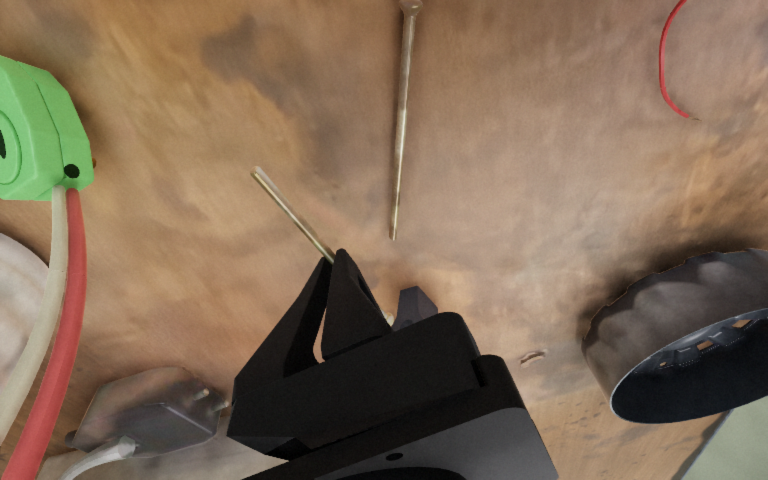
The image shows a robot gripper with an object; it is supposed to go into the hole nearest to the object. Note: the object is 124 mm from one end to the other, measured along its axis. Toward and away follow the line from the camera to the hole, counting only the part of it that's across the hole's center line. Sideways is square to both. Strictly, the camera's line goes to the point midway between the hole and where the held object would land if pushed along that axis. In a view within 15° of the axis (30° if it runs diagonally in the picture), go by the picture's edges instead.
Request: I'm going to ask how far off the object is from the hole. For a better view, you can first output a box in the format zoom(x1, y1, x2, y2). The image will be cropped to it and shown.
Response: zoom(350, 280, 450, 380)
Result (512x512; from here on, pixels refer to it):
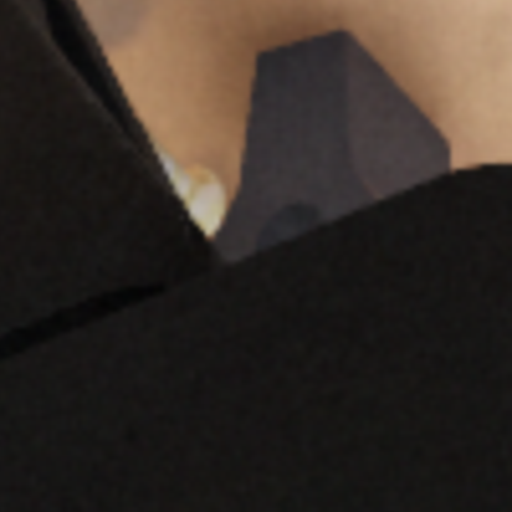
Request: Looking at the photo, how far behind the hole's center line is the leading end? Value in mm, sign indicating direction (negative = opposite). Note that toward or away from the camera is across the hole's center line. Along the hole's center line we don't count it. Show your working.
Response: Leading end at (193, 210), hole at (289, 242)
Gap along the axis ≈ 10.5 mm
Pushed straight in, it lands at (241, 254)
Its miss has a component of 28.5 px away from the viewer
Scale that way ≈ 6.62 px/mm
Offset = 28.5 / 6.62 = 4.3 mm
So: 4.3
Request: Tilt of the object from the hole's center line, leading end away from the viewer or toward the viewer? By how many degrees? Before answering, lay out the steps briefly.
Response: If it were straight, the object would be seen about 44° from end-on
It's seen about 34° from end-on
Its rear end leans 44 - 34 = 10° toward the viewer, so its leading end points away from the viewer
So: Away, 10°
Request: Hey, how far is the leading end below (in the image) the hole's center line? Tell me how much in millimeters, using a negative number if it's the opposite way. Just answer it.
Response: 4.6
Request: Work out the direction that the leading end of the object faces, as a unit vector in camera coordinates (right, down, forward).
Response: [0.38, 0.57, 0.73]
